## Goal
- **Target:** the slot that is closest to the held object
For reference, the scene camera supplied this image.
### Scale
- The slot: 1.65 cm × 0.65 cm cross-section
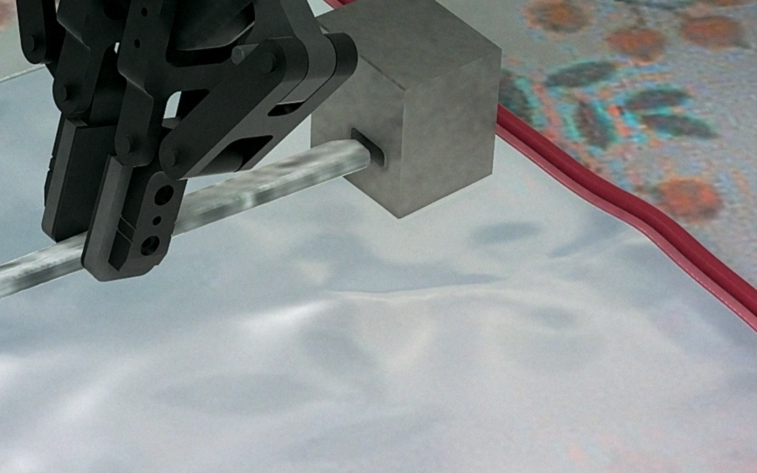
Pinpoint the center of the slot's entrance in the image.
(367, 147)
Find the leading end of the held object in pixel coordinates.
(362, 148)
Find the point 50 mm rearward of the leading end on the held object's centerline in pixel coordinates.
(226, 198)
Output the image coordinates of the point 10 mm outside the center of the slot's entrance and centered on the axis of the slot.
(340, 158)
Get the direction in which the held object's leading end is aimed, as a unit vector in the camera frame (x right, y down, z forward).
[0.78, -0.31, 0.54]
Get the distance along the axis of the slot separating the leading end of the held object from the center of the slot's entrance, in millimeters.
1.6 mm
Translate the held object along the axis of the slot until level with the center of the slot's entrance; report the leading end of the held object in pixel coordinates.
(366, 146)
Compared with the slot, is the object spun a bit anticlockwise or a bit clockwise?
anticlockwise
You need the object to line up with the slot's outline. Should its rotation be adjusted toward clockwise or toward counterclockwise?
It should be adjusted toward clockwise.
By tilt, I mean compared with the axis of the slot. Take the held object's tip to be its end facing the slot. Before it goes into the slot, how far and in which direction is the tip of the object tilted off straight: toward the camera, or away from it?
3.2° away from the camera
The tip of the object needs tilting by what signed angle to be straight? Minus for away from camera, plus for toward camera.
+3.2°
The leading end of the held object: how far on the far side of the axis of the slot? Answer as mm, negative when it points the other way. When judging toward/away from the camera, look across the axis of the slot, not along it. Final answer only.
0.3
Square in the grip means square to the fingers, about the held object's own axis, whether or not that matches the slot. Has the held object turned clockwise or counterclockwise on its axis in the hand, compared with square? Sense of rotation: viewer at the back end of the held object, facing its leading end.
counterclockwise
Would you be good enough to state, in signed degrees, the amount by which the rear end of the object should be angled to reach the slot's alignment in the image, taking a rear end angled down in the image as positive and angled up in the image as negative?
+2.7°
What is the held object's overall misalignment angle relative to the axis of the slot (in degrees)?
4.1°
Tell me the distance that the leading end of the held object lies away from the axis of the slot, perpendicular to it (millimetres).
0.4 mm
